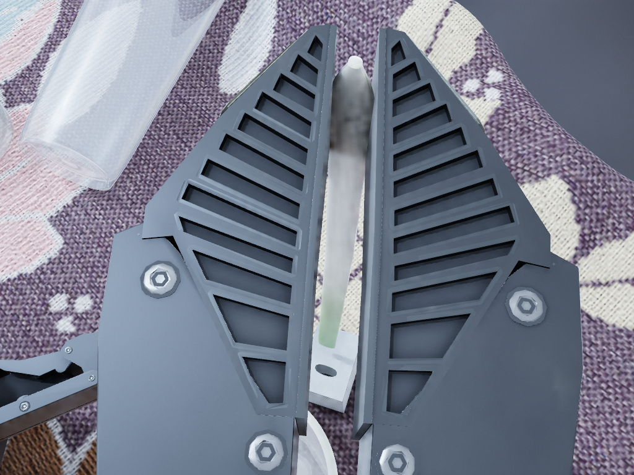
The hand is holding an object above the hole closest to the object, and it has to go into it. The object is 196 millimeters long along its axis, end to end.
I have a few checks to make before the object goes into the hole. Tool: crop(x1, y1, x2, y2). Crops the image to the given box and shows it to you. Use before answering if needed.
crop(280, 300, 380, 400)
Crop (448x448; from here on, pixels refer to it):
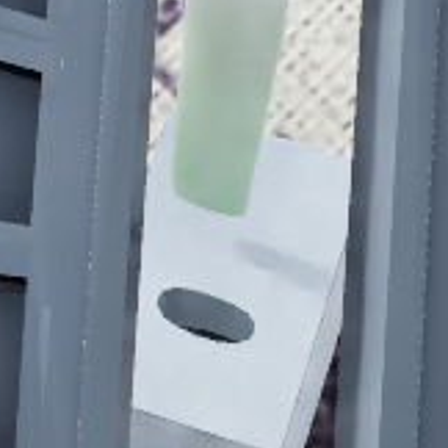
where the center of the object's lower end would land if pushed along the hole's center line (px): (212, 228)

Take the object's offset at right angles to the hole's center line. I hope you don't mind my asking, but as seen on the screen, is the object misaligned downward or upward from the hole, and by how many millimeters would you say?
Upward, 9.4 mm

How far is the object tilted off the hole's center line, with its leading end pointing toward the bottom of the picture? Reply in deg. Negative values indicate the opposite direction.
0
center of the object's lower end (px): (207, 201)

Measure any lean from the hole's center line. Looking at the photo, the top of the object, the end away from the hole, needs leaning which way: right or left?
left

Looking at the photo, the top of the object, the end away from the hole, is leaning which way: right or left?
right
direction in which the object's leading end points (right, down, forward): [-0.01, 0.40, 0.92]
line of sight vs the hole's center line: 11°
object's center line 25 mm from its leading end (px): (214, 140)
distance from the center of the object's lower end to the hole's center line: 0.94 cm
